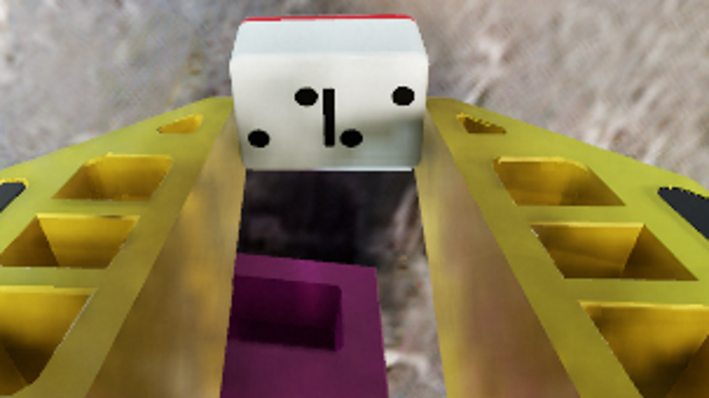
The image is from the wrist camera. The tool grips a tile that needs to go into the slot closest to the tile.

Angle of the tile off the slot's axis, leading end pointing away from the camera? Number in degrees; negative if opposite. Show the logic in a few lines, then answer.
If it were straight, the tile would be seen about 52° from end-on
It's seen about 49° from end-on
Its rear end leans 52 - 49 = 3° closer to the camera, so its leading end points farther from the camera
Answer: 3

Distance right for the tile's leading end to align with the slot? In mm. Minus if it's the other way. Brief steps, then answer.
Leading end at (329, 144), slot at (267, 309)
Gap along the axis ≈ 41.2 mm
Pushed straight in, it lands at (307, 313)
Its miss has a component of 40.7 px right
Scale that way ≈ 5.07 px/mm
Offset = 40.7 / 5.07 = 8.0 mm
Answer: -8.0

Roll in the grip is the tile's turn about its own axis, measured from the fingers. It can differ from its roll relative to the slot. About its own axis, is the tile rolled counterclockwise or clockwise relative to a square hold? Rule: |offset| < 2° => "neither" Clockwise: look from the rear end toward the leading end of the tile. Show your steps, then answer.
Across its leading end, its midline runs from (245, 144) to (415, 144)
Square in the fingers, that would run from (245, 144) to (415, 145)
So it's rolled about 0°
Answer: neither

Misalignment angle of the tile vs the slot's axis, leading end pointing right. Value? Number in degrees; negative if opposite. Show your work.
Leading end at (329, 144)
20 mm back along its center line: (327, 43)
If it were straight, that would be at (342, 40)
The difference has a component of 15.2 px left
At about 6.47 px/mm, that's 15.2 / 6.47 = 2.3 mm
Its rear end leans asin(2.3 / 20) = 7° that way, so its leading end points right
Answer: 7

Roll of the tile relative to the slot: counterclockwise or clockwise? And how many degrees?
0°
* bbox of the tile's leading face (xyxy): [240, 119, 421, 173]
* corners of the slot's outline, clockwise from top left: (200, 271), (341, 285), (343, 351), (184, 335)
